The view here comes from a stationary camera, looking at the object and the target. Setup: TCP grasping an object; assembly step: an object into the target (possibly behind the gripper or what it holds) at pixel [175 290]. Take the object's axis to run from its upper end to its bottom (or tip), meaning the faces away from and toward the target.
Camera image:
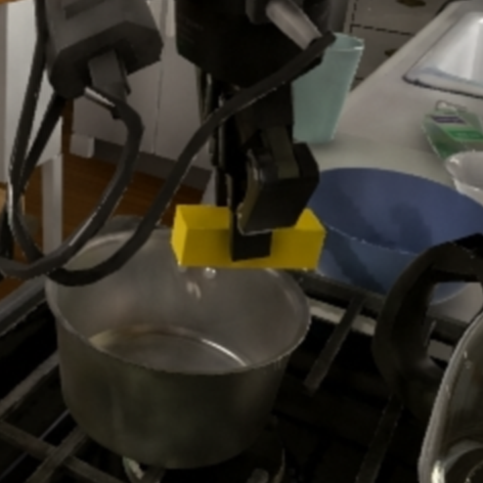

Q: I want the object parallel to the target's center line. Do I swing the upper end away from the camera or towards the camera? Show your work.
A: If it were straight, the object would be seen about 61° from end-on
It's seen about 60° from end-on
Its upper end leans 61 - 60 = 1° towards the camera, so its bottom points away from the camera
Final answer: away
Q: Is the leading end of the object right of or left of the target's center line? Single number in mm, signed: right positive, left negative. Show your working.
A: Bottom at [242, 255], target at [175, 290]
Gap along the axis ≈ 24.6 mm
Pushed straight in, it lands at [236, 291]
Its miss has a component of 61.1 px right
Scale that way ≈ 1.71 px/mm
Offset = 61.1 / 1.71 = 35.7 mm
Final answer: +35.7
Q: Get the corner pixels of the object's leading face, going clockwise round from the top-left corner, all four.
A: [170, 242], [300, 245], [316, 269], [179, 266]
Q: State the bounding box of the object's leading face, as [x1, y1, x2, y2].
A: [170, 242, 316, 269]
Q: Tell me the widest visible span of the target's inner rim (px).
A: 254 px
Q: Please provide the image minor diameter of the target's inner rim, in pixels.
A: 134 px
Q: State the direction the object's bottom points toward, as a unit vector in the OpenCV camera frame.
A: [-0.08, 0.89, 0.44]
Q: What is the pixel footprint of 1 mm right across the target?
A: 1.7
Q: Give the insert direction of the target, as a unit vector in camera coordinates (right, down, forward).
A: [-0.04, 0.91, 0.41]
